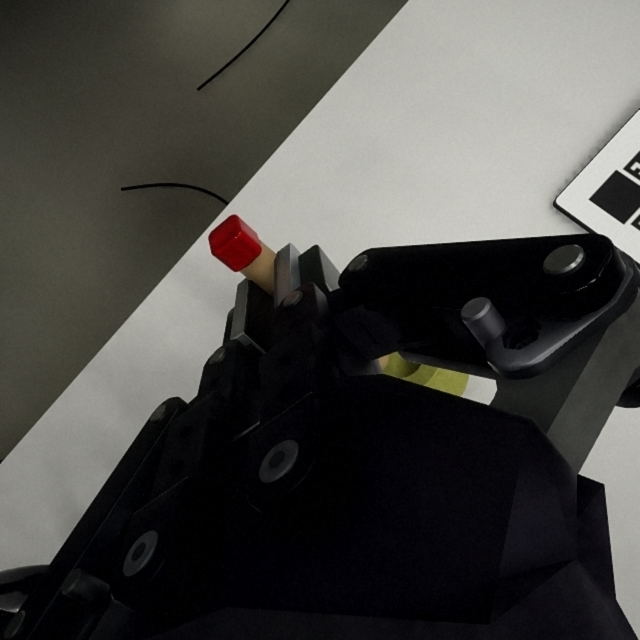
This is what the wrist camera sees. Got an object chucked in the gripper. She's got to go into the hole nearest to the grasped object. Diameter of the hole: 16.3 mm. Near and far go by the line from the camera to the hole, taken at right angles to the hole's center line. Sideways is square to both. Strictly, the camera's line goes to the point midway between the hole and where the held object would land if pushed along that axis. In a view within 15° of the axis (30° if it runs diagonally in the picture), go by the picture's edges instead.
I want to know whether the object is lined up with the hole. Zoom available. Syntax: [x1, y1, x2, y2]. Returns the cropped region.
[330, 310, 470, 450]
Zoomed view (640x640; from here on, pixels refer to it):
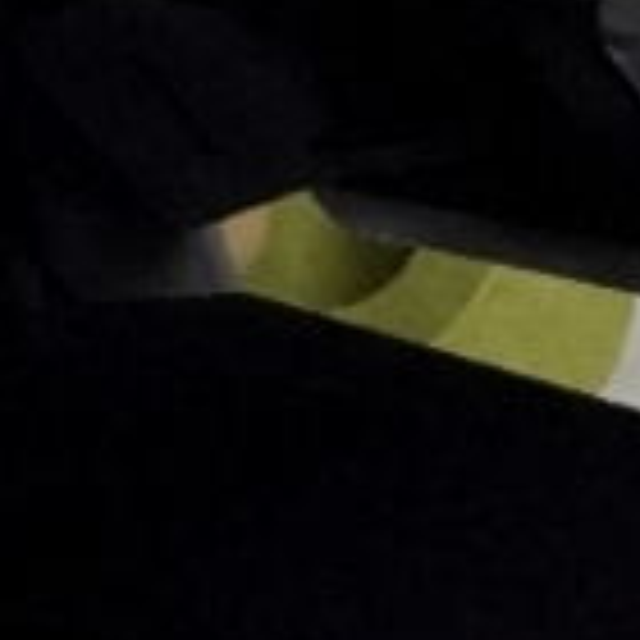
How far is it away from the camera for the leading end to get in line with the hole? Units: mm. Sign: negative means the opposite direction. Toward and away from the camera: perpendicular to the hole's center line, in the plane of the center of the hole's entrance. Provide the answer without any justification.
5
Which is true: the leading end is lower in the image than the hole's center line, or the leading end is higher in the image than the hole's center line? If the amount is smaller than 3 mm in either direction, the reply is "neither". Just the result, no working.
Lower
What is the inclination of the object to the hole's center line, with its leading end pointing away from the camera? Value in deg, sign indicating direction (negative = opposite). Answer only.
11.4
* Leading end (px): (200, 228)
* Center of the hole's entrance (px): (354, 229)
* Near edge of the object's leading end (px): (245, 269)
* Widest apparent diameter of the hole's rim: 183 px
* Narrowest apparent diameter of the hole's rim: 122 px
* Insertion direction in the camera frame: [0.66, 0.54, 0.52]
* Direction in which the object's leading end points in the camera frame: [0.56, 0.47, 0.68]
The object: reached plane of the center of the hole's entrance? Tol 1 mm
No
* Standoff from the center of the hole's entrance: 17 mm
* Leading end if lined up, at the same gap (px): (237, 127)
